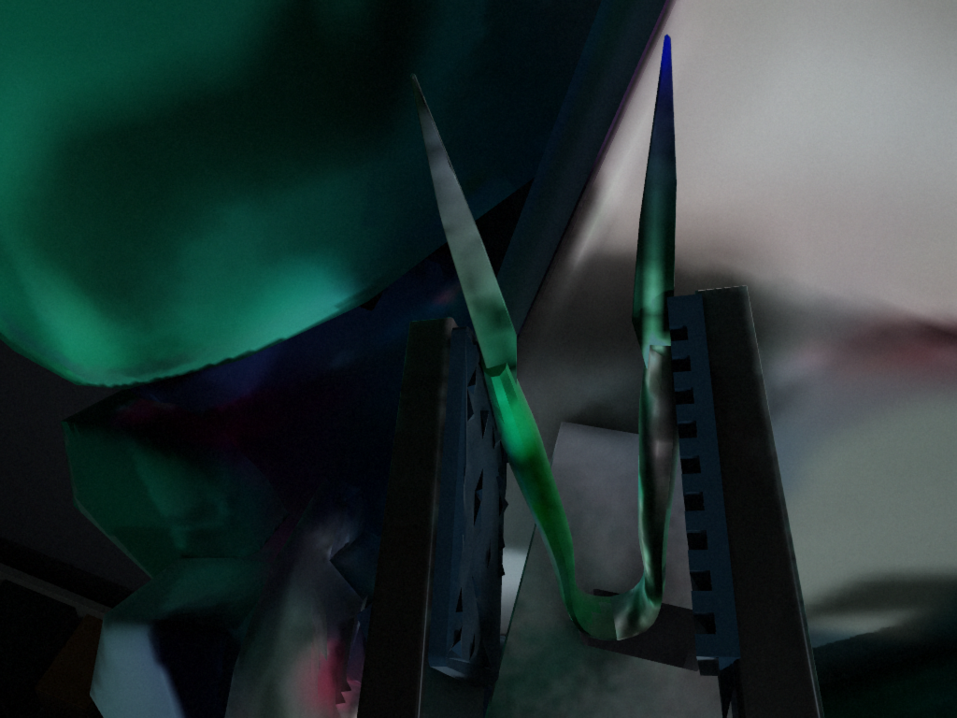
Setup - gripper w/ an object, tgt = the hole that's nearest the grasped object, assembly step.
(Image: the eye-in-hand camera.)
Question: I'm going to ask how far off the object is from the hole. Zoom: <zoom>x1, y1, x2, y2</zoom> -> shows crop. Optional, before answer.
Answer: <zoom>440, 250, 840, 650</zoom>
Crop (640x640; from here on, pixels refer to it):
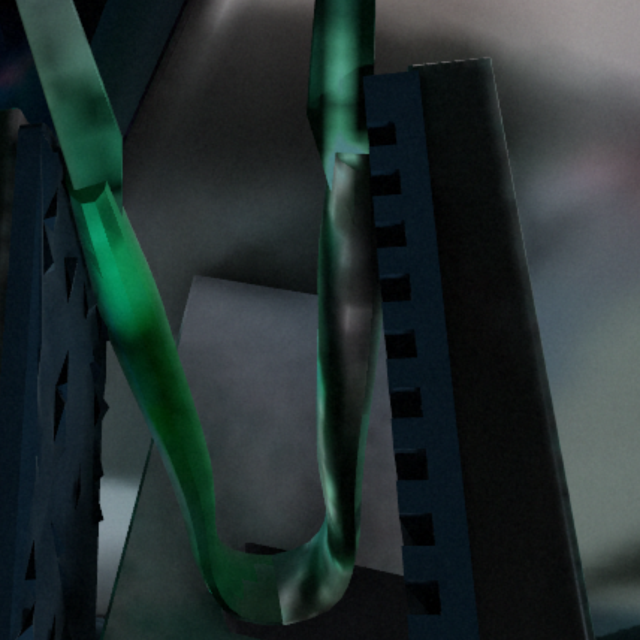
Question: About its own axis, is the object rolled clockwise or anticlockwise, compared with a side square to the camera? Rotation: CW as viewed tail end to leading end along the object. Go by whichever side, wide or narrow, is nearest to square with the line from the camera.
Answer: Anticlockwise
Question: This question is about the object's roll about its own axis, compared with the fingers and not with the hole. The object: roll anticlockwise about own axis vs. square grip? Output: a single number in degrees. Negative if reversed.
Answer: 9
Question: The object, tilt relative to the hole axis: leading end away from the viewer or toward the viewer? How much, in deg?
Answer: Away, 3°
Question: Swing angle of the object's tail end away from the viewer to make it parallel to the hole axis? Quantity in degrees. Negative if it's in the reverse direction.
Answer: 3
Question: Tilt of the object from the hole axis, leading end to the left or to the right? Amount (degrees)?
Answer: Right, 8°
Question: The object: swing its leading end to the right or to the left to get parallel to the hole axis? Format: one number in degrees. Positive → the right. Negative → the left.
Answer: -8
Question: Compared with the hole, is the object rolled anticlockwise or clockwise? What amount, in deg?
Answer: Anticlockwise, 17°
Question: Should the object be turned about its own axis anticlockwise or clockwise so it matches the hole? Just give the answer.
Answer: Clockwise
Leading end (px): (280, 594)
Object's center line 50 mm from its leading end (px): (245, 349)
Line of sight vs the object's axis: 27°
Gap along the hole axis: 1.9 mm
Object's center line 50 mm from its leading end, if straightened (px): (319, 341)
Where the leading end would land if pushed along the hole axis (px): (279, 601)
